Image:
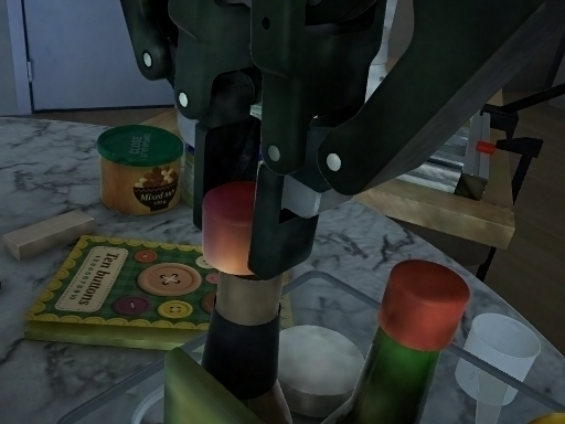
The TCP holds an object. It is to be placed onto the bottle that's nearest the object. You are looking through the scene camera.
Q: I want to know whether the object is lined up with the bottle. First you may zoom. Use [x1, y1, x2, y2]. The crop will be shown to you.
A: [150, 180, 310, 340]
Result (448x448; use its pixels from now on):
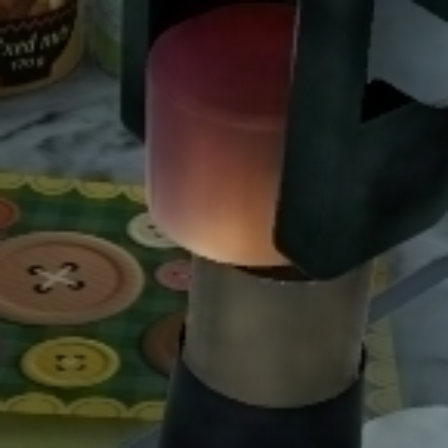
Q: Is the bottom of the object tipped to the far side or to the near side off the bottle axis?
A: Far side
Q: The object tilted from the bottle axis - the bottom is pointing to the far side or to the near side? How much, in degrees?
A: Far side, 5.3°
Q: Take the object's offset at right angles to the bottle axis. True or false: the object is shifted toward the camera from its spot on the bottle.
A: False
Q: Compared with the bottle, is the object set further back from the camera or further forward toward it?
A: Further back
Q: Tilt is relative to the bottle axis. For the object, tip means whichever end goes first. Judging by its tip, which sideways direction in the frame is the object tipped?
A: Right
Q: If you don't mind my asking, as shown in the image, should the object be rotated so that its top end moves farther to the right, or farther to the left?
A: Its top end should move 2.6° farther to the right.
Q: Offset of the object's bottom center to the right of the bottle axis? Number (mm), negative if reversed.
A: -4
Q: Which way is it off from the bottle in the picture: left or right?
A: Left
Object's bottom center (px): (257, 197)
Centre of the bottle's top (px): (288, 227)
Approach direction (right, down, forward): [-0.14, 0.87, 0.46]
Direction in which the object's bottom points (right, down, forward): [-0.09, 0.83, 0.55]
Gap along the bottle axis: 3 mm
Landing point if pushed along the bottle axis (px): (254, 217)
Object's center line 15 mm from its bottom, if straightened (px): (270, 82)
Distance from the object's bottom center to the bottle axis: 4 mm
